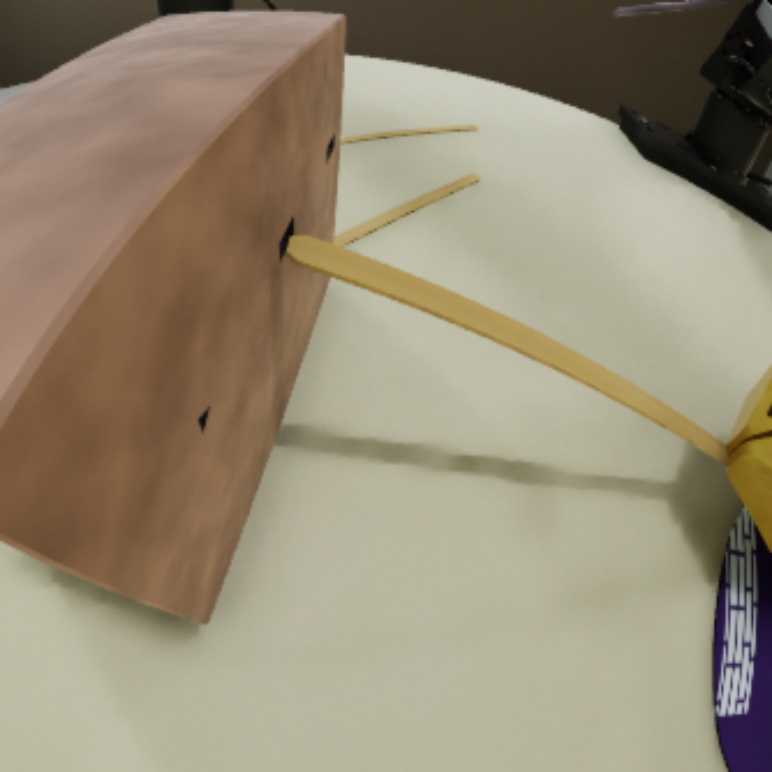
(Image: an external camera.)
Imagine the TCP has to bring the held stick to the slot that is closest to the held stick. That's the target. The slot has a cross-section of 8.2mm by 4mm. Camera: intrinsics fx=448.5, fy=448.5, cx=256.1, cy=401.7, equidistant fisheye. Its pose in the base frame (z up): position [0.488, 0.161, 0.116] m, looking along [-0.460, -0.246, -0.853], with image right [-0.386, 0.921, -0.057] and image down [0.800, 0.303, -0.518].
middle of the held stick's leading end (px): (287, 245)
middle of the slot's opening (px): (287, 237)
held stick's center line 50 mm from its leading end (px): (541, 348)
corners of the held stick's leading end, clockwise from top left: (292, 232), (285, 254), (283, 259), (290, 237)
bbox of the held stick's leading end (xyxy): [283, 232, 292, 259]
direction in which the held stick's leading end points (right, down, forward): [-0.95, -0.29, -0.07]
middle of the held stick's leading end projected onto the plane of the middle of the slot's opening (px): (273, 243)

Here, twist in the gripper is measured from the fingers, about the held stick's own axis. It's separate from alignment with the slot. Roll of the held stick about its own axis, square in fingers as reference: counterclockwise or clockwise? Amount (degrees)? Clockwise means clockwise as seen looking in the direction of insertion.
Hard to tell from this view: probably between 1.0° counterclockwise and 33.0° counterclockwise. I'd look again from closer, or from another side.

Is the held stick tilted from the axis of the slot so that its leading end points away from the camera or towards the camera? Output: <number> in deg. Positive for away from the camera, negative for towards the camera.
-14.6

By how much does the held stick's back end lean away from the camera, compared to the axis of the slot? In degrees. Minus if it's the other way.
+14.6

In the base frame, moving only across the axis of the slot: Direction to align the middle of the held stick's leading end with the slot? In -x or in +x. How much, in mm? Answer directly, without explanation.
-x, 7.6 mm

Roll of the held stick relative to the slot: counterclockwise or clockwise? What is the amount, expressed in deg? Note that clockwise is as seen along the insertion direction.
Can't tell exactly from this view: somewhere between 1.0° clockwise and 31.0° counterclockwise. A closer look or another angle would help.

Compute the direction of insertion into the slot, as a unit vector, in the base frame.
[0.07, -1.00, 0.00]

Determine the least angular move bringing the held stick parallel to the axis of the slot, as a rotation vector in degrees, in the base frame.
[16, 1, -6]

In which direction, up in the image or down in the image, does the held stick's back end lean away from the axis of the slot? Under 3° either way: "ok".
down

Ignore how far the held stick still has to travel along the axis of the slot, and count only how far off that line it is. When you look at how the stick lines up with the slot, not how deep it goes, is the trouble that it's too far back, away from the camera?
No

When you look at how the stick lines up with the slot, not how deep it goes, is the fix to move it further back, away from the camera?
Yes
